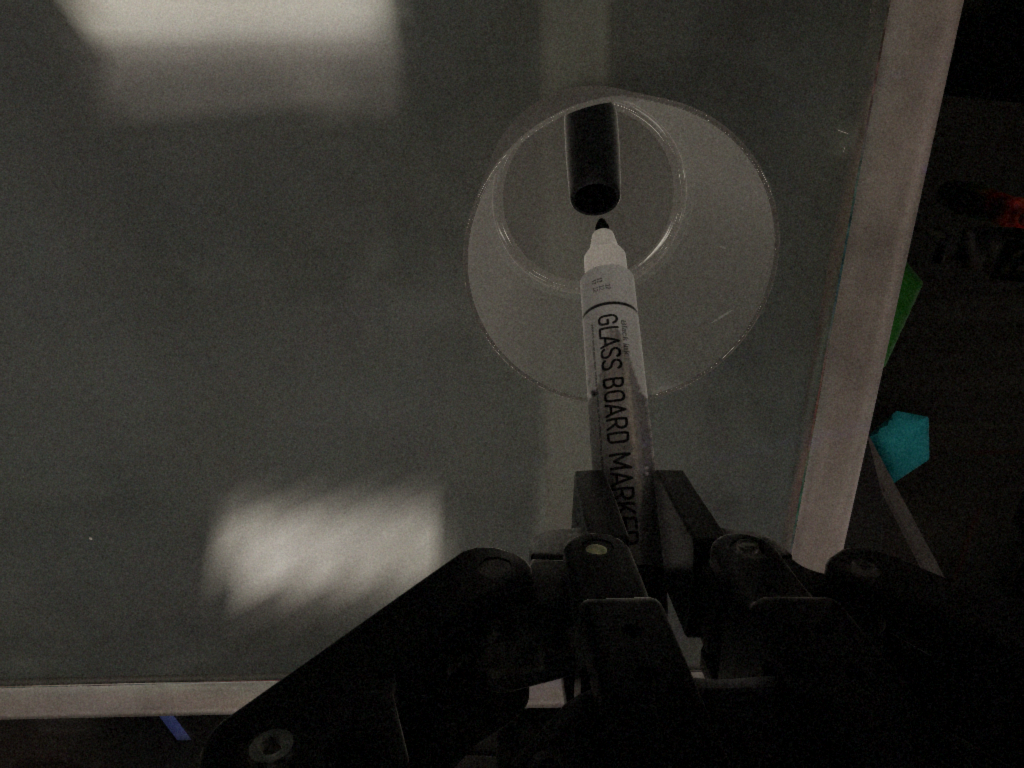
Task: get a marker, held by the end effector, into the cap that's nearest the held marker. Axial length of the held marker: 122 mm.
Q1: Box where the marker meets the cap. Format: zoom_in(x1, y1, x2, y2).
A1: zoom_in(530, 150, 670, 290)
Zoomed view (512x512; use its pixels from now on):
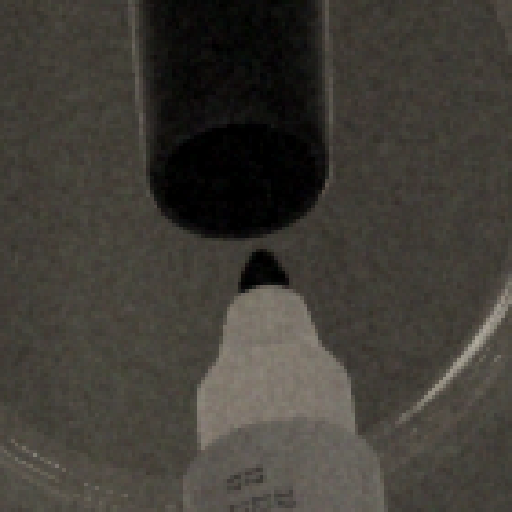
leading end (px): [261, 253]
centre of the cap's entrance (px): [238, 179]
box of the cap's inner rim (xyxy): [160, 122, 316, 232]
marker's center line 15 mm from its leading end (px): [273, 391]
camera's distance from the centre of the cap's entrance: 22.9 cm
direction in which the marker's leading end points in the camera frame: [0.00, -0.87, 0.50]
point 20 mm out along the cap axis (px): [249, 361]
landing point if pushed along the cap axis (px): [255, 172]
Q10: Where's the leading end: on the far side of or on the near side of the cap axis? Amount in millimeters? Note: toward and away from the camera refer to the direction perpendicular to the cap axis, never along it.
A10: 1 mm to the near side
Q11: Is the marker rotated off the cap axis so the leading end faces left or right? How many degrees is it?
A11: 1.2° left
